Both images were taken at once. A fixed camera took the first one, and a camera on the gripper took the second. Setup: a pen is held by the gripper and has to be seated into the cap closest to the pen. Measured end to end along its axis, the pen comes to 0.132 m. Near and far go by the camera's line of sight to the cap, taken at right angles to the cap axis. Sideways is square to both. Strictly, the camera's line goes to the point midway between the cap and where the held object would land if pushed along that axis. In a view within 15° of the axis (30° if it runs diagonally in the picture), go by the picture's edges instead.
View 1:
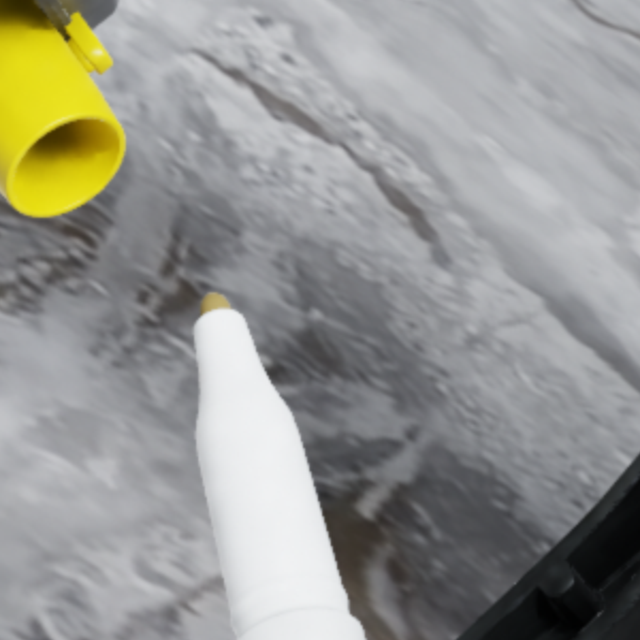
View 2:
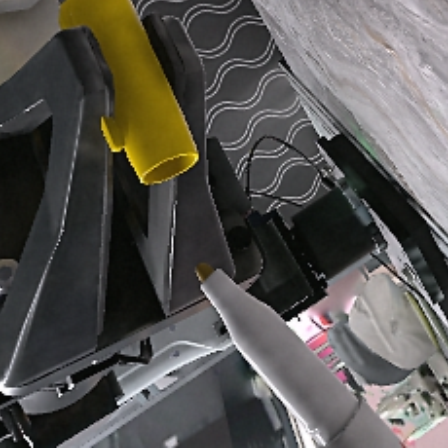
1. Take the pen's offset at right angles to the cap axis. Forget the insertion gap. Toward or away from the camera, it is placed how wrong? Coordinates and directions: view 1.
Too far away from the camera

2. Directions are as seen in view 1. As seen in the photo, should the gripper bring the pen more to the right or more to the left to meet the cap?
It should bring it more to the left.

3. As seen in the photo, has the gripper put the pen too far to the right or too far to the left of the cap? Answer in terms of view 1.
It has put it too far to the right.

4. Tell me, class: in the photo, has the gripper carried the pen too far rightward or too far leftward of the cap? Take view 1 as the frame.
It has carried it too far rightward.

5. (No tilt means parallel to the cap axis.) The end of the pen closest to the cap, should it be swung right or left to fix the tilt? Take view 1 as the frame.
It should be swung left.
